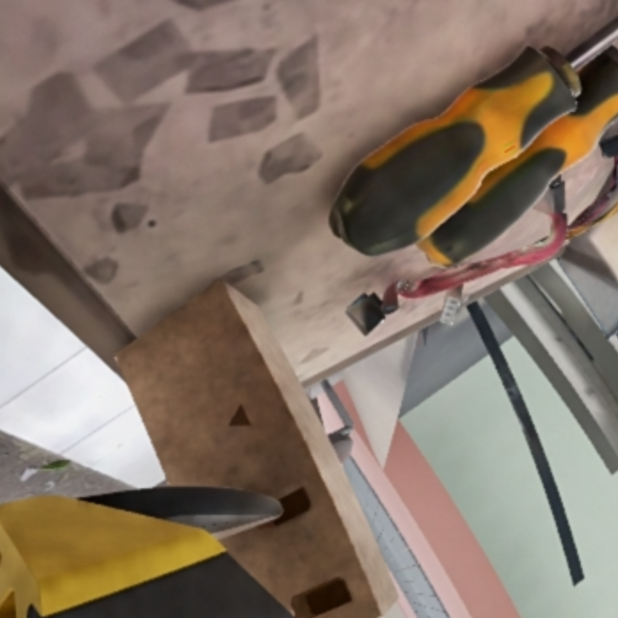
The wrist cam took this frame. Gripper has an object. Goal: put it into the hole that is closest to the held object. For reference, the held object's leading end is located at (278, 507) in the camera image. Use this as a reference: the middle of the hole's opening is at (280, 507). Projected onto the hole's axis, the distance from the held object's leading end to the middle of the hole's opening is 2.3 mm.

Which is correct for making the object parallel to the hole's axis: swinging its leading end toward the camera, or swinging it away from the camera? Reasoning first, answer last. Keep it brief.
If it were straight, the object would be seen about 20° from end-on
It's seen about 40° from end-on
Its tail end leans 40 - 20 = 20° away from the camera, so its leading end points toward the camera
So: away
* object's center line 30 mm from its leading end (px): (207, 519)
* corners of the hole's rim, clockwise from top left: (249, 506), (300, 479), (313, 507), (261, 534)
